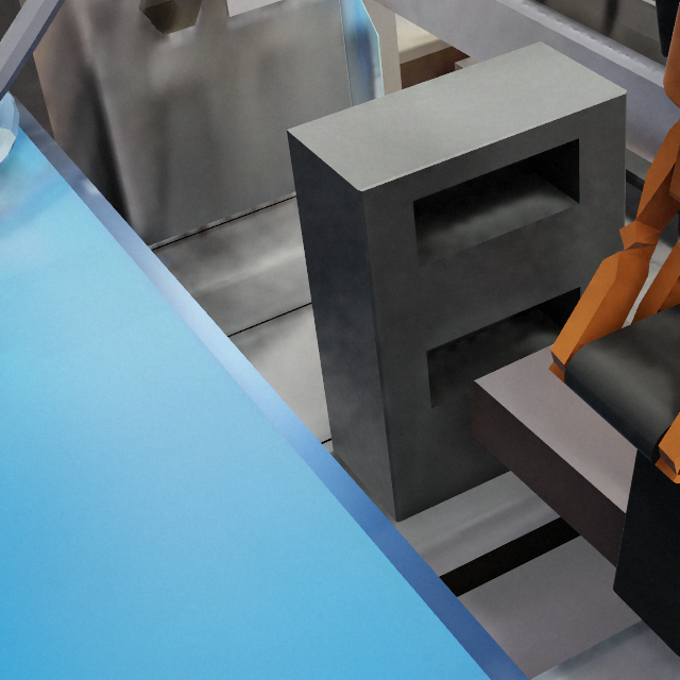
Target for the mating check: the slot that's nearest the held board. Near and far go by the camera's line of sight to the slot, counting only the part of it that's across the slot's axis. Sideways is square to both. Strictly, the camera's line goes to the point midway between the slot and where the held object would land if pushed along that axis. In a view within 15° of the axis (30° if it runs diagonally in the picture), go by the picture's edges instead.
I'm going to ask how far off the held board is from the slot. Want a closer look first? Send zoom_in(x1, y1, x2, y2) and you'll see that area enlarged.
zoom_in(280, 190, 650, 560)
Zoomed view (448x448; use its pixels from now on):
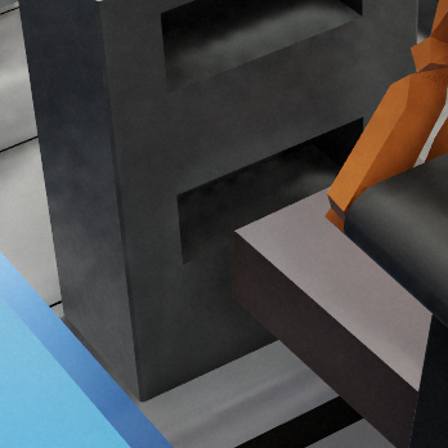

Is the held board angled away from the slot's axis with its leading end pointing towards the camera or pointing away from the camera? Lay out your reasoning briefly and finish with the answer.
Leading end at (321, 222)
20 mm back along its center line: (387, 276)
If it were straight, that would be at (380, 273)
The difference has a component of 7.1 px away from the camera
At about 3.2 px/mm, that's 7.1 / 3.2 = 2.2 mm
Its rear end leans asin(2.2 / 20) = 6° that way, so its leading end points towards the camera
=> towards

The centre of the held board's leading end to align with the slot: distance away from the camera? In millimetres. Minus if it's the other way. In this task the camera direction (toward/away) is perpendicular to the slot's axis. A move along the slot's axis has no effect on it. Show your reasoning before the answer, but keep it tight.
Leading end at (321, 222), slot at (273, 190)
Gap along the axis ≈ 14.8 mm
Pushed straight in, it lands at (280, 187)
Its miss has a component of 3.3 px away from the camera
Scale that way ≈ 3.24 px/mm
Offset = 3.3 / 3.24 = 1.0 mm
=> -1.0

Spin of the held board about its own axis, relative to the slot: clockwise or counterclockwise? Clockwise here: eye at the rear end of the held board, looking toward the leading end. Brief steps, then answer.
Across its leading end, its midline runs from (233, 263) to (405, 182)
Matched to the slot, that would run from (233, 268) to (405, 178)
So it's rolled about 3° clockwise
=> clockwise

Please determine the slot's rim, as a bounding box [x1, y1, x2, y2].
[176, 116, 363, 264]

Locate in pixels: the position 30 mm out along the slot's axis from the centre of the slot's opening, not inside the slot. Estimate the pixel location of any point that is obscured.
(358, 264)

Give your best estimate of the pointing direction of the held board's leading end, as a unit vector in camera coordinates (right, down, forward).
[-0.55, -0.52, 0.66]

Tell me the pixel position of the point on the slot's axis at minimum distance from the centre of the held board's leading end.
(314, 225)

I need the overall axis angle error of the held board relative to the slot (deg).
6

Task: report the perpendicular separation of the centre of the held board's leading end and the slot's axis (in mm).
1.8
